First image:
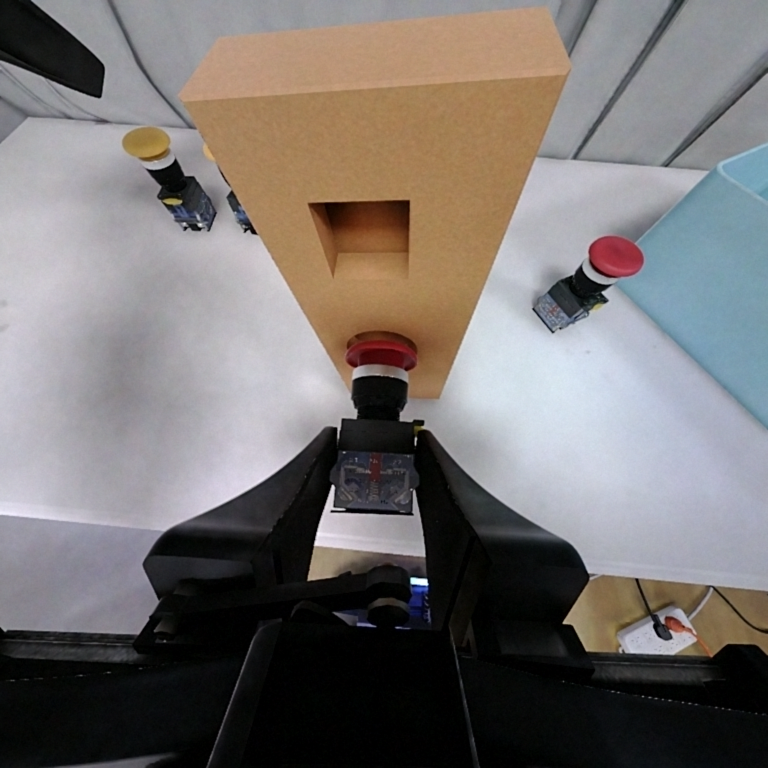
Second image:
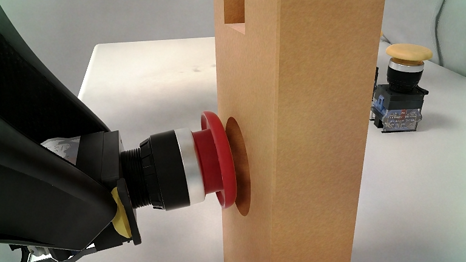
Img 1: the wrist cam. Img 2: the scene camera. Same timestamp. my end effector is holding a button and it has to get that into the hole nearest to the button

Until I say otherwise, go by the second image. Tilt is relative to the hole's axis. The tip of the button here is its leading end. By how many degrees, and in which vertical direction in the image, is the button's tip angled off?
5° up

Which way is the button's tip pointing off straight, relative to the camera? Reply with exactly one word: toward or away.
toward

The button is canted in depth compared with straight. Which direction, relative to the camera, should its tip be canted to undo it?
Away from the camera

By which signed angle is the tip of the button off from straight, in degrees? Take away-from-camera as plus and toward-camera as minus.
-2°

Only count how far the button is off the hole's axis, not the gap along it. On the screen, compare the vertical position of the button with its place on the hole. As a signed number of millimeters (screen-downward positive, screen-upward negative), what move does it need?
+4.2 mm

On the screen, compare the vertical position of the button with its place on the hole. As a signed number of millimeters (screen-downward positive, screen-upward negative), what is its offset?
-4.2 mm

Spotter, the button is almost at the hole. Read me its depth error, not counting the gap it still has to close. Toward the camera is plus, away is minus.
+3.0 mm
